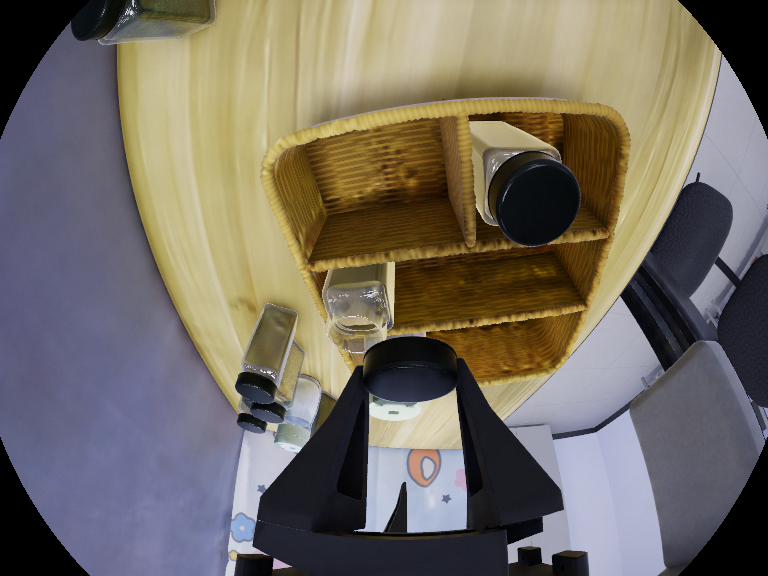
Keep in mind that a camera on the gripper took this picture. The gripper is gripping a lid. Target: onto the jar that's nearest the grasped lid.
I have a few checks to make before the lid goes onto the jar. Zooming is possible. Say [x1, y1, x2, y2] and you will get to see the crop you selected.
[280, 180, 560, 460]
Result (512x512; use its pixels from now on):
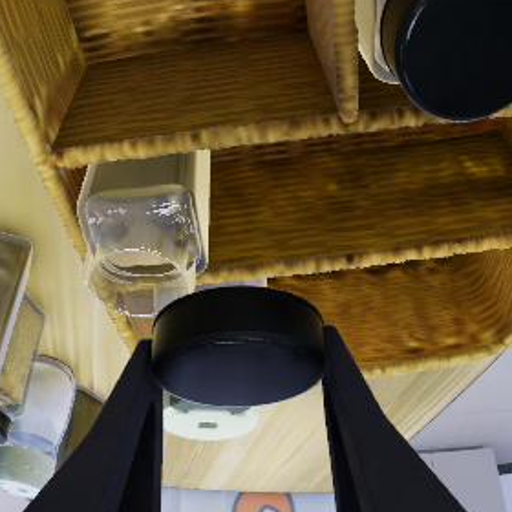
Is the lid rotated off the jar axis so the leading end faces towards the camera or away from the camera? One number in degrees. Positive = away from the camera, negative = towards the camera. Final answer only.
-5.7
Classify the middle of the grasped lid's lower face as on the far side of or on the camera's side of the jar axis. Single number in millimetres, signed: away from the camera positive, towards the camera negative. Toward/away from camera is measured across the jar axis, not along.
-24.5
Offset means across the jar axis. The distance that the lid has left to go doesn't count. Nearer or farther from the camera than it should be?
nearer
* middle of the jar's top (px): [137, 285]
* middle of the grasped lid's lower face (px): [238, 331]
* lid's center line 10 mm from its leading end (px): [238, 366]
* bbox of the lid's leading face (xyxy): [152, 284, 323, 366]
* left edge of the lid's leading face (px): [152, 327]
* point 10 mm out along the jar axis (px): [134, 310]
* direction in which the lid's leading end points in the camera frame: [0.03, -0.73, 0.68]
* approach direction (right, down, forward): [0.04, -0.66, 0.75]
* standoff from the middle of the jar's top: 32.3 mm
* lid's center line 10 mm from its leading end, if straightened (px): [238, 365]
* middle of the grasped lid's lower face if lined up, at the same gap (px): [126, 371]
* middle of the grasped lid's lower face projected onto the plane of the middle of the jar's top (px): [235, 240]
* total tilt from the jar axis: 5.7 deg
